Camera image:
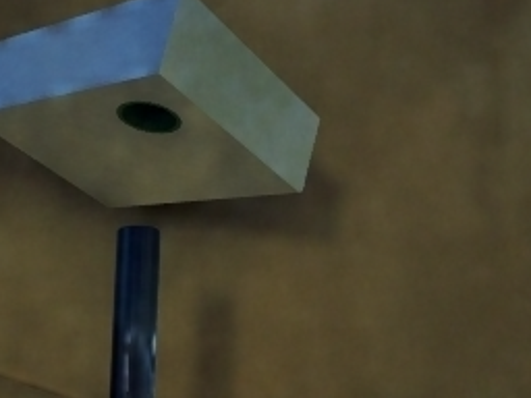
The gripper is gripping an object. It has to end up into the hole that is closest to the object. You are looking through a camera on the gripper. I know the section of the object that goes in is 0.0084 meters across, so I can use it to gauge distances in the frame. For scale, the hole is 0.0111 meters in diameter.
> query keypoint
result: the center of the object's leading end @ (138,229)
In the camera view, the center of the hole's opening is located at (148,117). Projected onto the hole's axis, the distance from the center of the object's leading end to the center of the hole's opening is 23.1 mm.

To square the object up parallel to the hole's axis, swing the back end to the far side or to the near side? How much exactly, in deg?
5° to the near side
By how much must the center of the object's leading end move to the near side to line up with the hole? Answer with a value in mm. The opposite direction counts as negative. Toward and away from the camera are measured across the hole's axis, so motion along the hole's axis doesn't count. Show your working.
Leading end at (138,229), hole at (148,117)
Gap along the axis ≈ 23.1 mm
Pushed straight in, it lands at (168,121)
Its miss has a component of 0.9 px to the near side
Scale that way ≈ 2.29 px/mm
Offset = 0.9 / 2.29 = 0.4 mm
=> -0.4
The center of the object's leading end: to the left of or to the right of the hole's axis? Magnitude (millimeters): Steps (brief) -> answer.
Leading end at (138,229), hole at (148,117)
Gap along the axis ≈ 23.1 mm
Pushed straight in, it lands at (168,121)
Its miss has a component of 19.6 px right
Scale that way ≈ 5.13 px/mm
Offset = 19.6 / 5.13 = 3.8 mm
=> 3.8 mm right
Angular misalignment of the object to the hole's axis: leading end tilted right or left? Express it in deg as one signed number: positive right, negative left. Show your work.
Leading end at (138,229)
20 mm back along its center line: (134,332)
If it were straight, that would be at (112,327)
The difference has a component of 22.7 px right
At about 5.34 px/mm, that's 22.7 / 5.34 = 4.3 mm
Its back end leans asin(4.3 / 20) = 12° that way, so its leading end points left
=> -12
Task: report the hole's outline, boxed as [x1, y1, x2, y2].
[121, 103, 176, 131]
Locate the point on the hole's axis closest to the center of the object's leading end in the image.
(119,225)
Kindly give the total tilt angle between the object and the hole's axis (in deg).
13
